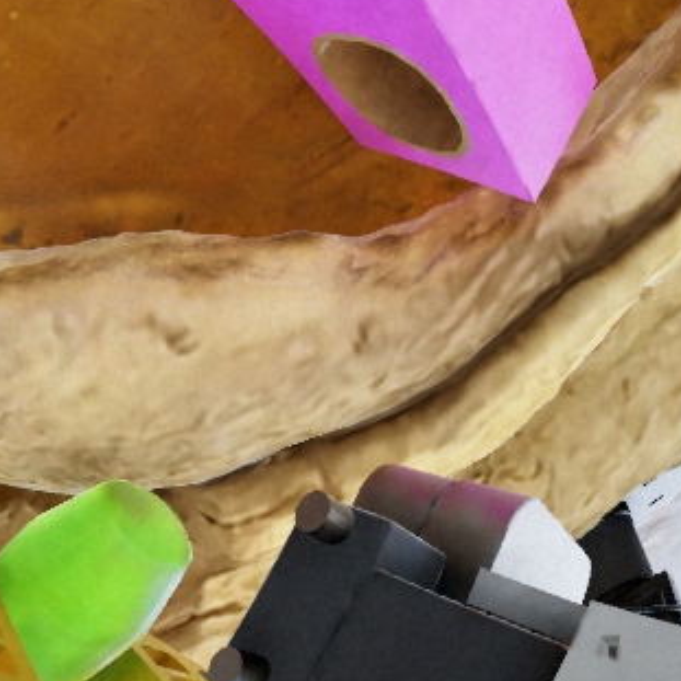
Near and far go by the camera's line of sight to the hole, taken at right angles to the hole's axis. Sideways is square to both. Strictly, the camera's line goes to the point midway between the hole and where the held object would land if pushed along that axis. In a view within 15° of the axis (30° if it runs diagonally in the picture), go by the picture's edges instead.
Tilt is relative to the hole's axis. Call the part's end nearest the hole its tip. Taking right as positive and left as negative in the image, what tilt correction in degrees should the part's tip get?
-4°

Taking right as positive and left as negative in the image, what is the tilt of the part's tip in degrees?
4°

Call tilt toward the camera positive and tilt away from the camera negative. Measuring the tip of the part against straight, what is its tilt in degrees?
+7°

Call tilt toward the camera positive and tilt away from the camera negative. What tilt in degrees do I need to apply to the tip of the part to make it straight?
-7°

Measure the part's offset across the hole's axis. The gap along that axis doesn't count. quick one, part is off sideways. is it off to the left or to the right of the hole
to the right

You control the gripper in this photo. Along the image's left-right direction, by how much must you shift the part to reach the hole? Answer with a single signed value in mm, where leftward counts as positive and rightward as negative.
+14.0 mm

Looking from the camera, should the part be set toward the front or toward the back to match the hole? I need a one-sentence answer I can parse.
It should be set toward the back.
